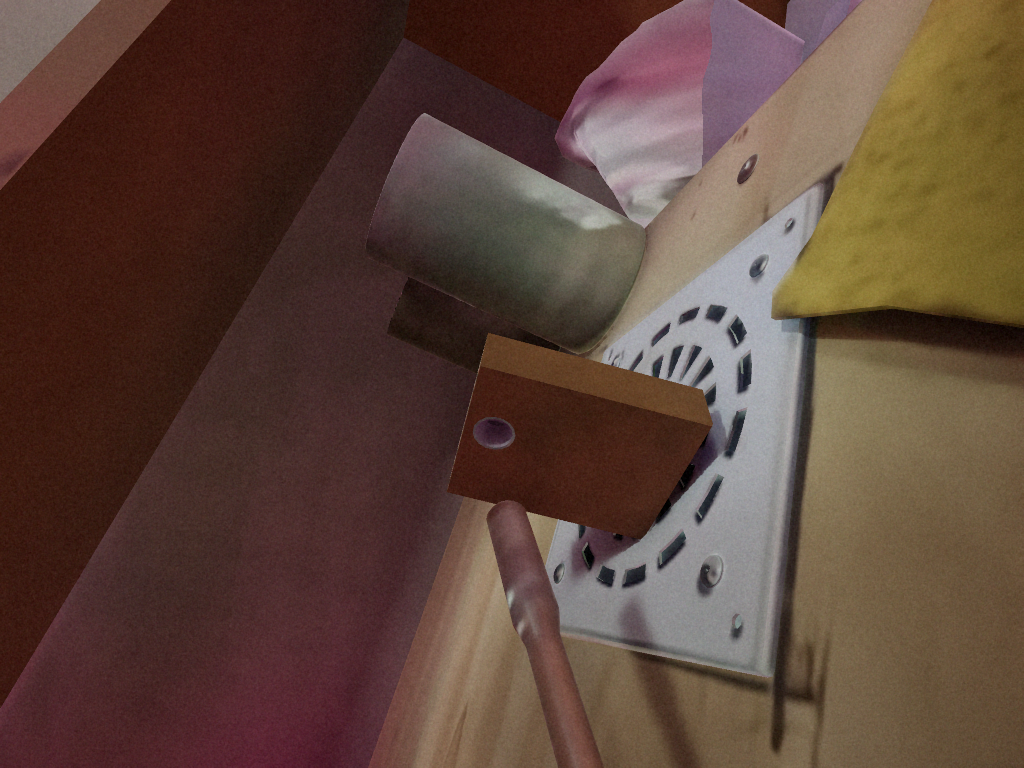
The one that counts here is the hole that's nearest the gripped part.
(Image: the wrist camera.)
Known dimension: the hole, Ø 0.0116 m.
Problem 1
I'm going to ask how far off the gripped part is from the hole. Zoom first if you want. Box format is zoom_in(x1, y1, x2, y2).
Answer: zoom_in(370, 360, 640, 630)
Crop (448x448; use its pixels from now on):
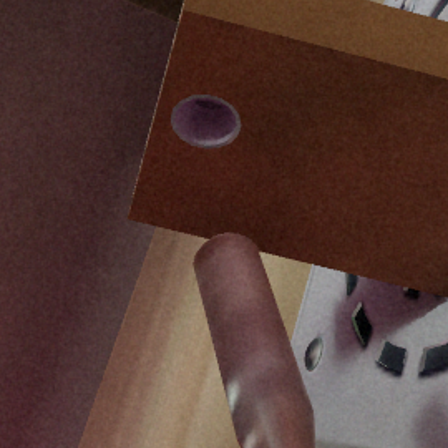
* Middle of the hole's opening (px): (205, 122)
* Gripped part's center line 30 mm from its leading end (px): (268, 404)
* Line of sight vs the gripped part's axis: 45°
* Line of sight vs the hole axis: 41°
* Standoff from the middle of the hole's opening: 28.9 mm
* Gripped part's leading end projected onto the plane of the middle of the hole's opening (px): (240, 139)
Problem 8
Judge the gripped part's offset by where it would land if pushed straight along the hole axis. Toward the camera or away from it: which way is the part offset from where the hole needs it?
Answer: Away
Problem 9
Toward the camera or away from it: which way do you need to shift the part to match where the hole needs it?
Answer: Toward
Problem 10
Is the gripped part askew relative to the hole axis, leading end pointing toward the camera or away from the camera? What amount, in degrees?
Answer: Away, 7°
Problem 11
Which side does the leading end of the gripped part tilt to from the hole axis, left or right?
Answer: Left
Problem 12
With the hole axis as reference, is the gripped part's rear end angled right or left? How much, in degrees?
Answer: Right, 17°
